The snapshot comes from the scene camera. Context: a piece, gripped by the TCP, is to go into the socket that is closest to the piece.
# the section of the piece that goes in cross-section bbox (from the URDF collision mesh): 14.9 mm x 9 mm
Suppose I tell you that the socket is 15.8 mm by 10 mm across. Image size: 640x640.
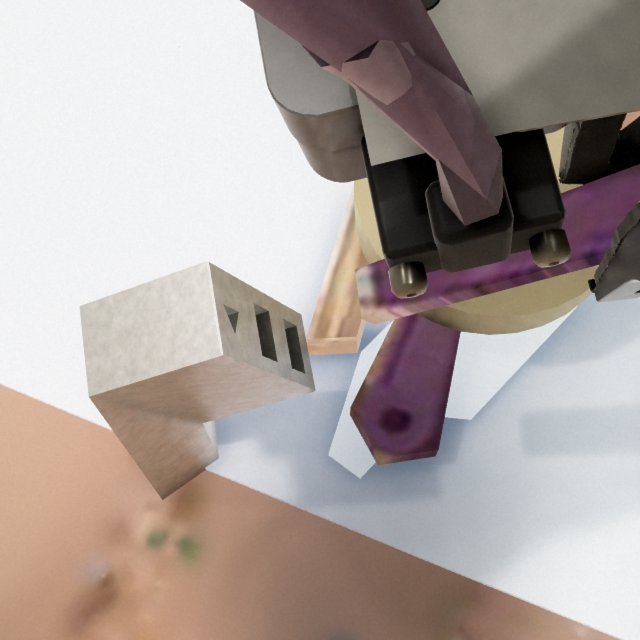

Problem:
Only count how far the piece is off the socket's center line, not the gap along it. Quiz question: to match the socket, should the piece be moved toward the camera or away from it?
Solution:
Away from it
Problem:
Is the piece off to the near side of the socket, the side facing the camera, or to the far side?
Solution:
near
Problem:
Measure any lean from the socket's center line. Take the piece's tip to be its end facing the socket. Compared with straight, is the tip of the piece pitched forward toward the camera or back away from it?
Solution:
The tip is pitched back away from the camera.
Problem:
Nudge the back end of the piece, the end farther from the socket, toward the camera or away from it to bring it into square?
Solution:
Away from it
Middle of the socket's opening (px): (265, 332)
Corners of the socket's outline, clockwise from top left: (253, 302), (268, 310), (277, 362), (262, 355)
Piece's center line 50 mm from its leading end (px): (546, 240)
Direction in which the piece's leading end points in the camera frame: [-0.88, 0.27, 0.38]
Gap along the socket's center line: 30.9 mm
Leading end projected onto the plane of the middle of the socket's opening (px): (262, 329)
